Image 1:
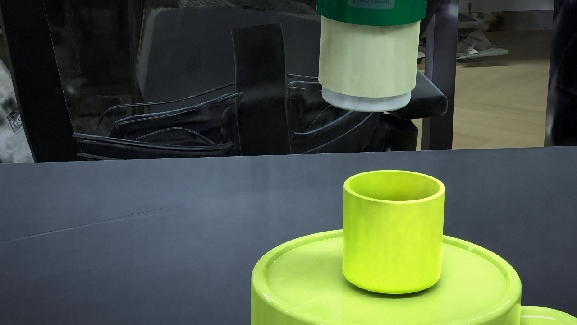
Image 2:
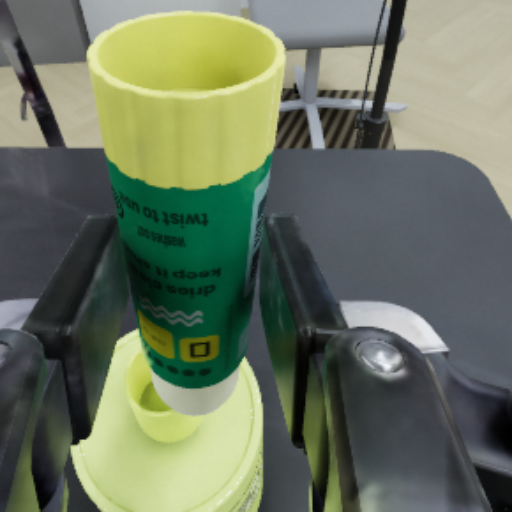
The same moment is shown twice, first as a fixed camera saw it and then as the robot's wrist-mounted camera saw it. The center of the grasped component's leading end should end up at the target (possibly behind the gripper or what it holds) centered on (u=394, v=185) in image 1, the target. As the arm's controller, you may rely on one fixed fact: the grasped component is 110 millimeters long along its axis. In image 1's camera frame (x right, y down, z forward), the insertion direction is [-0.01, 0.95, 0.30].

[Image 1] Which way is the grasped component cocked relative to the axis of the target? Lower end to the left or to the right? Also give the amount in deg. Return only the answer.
Left, 2.0 degrees

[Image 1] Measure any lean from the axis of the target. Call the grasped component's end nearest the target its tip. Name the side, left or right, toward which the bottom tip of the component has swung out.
left

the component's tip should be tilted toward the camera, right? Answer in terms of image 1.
yes

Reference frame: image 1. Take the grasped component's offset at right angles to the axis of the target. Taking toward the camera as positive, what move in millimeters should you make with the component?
-20.2 mm

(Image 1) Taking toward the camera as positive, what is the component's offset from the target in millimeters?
20.2 mm
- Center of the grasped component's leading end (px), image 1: [365, 98]
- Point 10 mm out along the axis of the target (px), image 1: [395, 154]
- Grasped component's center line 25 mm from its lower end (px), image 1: [371, 11]
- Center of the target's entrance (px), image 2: [162, 374]
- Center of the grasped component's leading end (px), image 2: [195, 375]
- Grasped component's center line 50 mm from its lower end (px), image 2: [193, 280]
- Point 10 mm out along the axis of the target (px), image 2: [158, 362]
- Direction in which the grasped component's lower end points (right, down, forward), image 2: [0.00, 0.76, 0.65]
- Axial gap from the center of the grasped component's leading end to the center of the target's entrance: 32.2 mm
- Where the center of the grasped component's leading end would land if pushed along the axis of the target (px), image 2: [203, 414]
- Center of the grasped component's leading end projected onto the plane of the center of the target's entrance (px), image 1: [362, 207]
